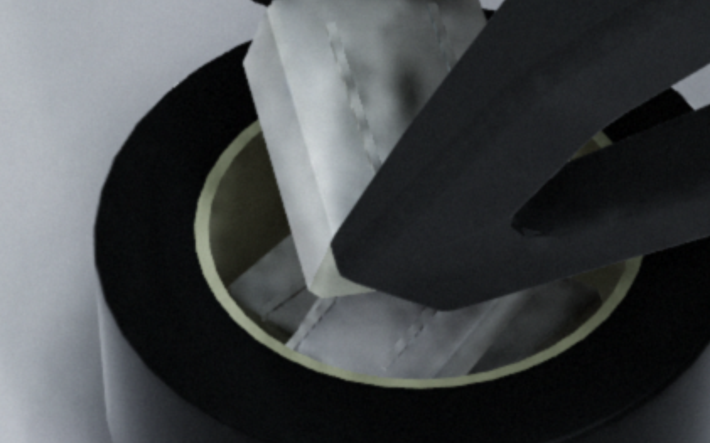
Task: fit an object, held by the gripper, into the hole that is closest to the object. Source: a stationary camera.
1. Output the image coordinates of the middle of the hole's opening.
(421, 222)

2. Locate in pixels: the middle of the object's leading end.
(376, 158)

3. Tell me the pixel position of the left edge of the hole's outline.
(206, 227)

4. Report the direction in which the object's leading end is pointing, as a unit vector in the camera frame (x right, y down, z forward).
[-0.31, 0.57, 0.76]

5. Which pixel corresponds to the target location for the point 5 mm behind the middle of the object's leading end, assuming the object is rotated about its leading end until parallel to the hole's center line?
(375, 116)

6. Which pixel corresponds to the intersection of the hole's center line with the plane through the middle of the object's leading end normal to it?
(420, 152)

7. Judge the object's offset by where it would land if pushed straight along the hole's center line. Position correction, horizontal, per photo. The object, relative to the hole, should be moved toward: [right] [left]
Right

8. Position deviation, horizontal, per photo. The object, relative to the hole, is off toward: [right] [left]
Left

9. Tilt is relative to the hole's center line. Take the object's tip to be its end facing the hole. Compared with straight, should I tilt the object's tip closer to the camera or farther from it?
Closer to the camera.

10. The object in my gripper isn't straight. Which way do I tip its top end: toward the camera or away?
Away from the camera.

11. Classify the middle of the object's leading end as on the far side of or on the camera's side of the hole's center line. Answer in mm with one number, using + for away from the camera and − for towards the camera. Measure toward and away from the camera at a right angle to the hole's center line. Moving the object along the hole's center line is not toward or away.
-1

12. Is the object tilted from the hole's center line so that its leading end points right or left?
Left

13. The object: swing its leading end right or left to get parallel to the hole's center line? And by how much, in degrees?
17° right
